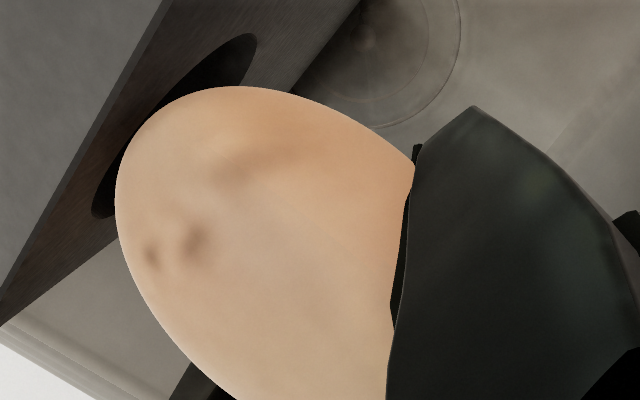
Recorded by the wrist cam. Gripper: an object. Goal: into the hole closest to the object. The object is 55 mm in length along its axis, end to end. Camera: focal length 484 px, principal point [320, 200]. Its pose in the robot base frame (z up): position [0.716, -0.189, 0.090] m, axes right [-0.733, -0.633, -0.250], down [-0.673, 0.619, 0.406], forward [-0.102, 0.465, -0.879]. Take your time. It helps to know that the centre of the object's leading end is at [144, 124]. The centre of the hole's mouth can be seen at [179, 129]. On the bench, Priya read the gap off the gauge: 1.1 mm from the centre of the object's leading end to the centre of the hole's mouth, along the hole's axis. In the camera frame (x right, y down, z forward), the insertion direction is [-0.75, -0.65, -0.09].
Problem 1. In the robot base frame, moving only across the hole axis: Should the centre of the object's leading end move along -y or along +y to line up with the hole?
+y
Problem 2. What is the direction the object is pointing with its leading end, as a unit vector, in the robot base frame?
[0.99, -0.05, 0.11]
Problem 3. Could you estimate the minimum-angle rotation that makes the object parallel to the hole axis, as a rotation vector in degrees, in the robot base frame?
[0, 7, 5]
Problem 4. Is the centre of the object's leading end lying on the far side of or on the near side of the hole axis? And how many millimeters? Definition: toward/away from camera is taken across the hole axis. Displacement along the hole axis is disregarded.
20 mm to the near side
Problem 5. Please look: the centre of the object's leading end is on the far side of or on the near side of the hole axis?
near side
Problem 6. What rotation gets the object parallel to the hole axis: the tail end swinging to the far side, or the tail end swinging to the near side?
near side
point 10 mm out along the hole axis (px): [228, 171]
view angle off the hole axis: 78 degrees
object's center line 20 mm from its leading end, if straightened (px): [276, 236]
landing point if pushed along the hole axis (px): [137, 118]
